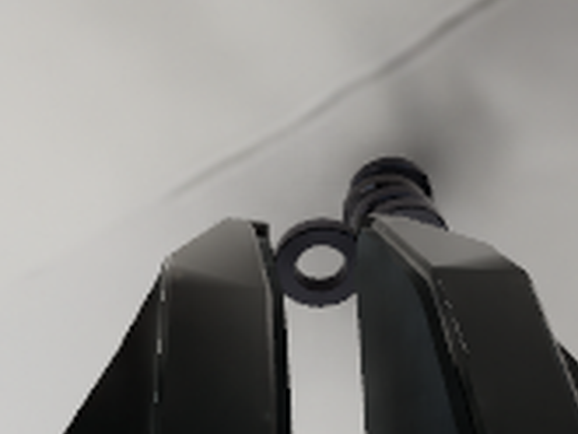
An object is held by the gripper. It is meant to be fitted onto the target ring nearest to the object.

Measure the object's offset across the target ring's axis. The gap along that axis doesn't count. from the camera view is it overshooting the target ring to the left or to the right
to the left
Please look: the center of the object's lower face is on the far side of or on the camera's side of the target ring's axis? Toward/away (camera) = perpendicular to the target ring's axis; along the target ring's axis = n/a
camera's side
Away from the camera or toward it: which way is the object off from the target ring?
toward
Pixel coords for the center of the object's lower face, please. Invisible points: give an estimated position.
(319, 257)
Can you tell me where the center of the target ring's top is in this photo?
(406, 245)
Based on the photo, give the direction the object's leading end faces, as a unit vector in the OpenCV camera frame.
[0.04, -0.40, 0.92]
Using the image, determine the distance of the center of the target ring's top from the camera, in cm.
11.8 cm
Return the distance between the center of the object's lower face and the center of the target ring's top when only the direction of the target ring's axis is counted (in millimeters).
5
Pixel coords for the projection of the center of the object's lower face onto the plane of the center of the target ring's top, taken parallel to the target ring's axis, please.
(315, 229)
